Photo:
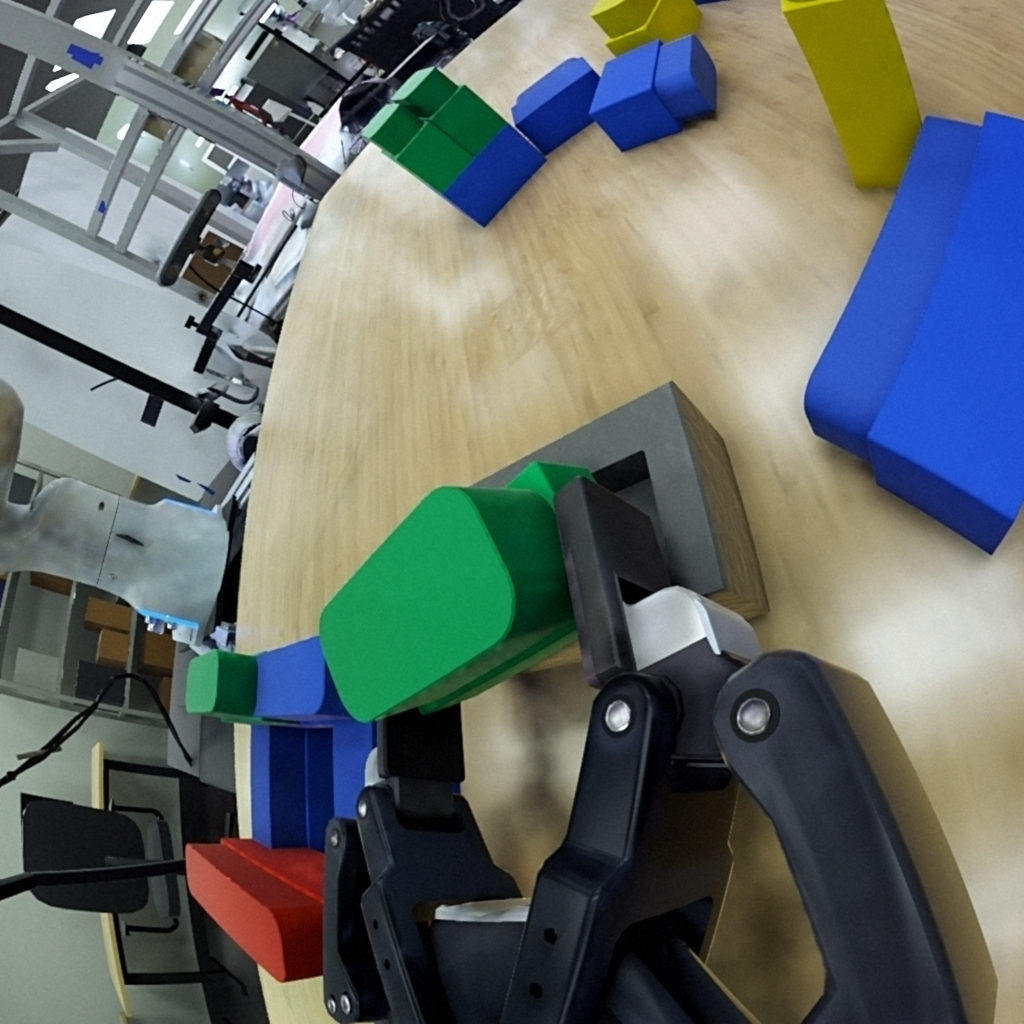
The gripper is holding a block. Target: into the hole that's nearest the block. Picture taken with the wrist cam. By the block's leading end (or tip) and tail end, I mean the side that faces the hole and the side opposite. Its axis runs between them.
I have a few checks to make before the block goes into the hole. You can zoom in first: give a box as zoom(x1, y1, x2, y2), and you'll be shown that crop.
zoom(240, 240, 790, 790)
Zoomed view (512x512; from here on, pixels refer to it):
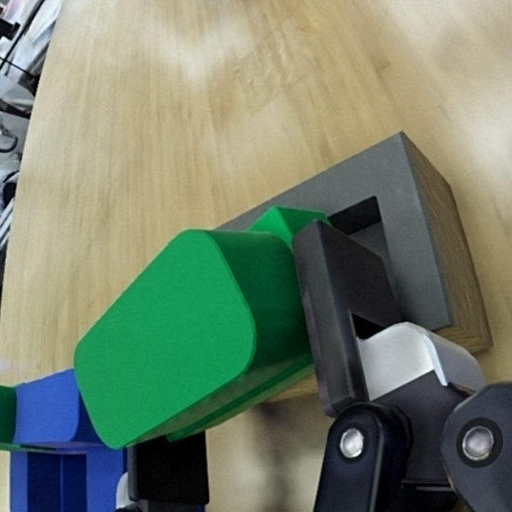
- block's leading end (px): [264, 331]
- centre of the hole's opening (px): [287, 288]
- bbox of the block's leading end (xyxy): [175, 209, 390, 426]
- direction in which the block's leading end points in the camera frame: [0.64, -0.01, 0.77]
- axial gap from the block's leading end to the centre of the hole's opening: 9.9 mm
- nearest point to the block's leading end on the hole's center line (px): [264, 280]
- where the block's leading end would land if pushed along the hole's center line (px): [287, 337]
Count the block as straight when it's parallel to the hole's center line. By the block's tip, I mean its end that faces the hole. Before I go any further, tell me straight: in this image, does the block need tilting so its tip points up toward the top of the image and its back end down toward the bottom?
No
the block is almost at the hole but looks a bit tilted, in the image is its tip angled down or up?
its tip is angled up.
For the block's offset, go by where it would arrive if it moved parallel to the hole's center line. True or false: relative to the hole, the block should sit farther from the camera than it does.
True
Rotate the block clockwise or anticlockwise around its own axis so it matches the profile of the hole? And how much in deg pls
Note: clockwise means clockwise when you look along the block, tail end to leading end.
13 degrees clockwise
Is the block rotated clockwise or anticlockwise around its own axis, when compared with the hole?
anticlockwise
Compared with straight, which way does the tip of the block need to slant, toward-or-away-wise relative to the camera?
Toward the camera
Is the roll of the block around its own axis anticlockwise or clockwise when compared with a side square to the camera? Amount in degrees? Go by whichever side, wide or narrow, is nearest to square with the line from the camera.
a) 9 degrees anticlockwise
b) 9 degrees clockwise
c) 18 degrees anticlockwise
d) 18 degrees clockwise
c
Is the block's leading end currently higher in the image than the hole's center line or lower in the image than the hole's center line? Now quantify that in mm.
12.9 mm lower
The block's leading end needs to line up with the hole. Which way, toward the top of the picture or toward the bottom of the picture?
up
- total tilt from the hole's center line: 18 degrees
